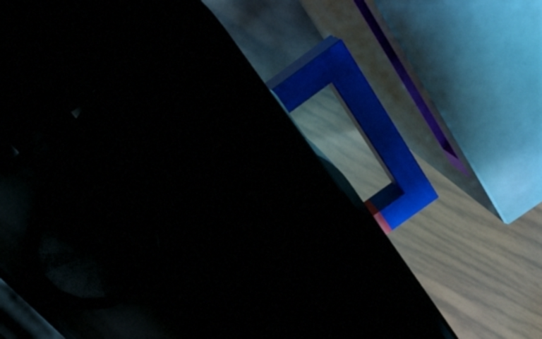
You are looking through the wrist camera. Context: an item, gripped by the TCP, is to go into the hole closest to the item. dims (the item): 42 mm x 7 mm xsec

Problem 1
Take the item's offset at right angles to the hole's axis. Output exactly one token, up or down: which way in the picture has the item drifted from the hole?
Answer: down
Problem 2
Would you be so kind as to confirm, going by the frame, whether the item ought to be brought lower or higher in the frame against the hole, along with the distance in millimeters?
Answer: Higher, 5 mm
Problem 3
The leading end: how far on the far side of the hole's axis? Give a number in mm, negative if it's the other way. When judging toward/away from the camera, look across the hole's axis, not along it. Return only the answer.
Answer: -3
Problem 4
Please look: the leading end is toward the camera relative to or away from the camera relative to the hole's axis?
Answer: Toward
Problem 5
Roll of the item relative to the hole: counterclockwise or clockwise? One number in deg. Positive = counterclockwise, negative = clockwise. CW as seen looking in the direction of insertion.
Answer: -2
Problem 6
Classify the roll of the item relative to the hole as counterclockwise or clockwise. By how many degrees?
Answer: Clockwise, 2 degrees
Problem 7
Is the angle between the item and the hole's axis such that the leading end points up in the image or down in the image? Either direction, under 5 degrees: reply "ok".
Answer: ok
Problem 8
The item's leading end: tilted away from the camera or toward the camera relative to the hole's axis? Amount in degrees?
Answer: Away, 1 degree
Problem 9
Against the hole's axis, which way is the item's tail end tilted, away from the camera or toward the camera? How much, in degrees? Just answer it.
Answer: Toward, 1 degree
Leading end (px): (387, 119)
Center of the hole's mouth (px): (405, 78)
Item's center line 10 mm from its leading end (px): (348, 147)
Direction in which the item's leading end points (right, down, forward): [0.81, -0.59, -0.05]
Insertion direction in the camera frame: [0.81, -0.58, -0.07]
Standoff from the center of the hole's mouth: 9 mm
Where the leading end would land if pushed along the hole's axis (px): (421, 94)
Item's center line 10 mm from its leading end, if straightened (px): (348, 147)
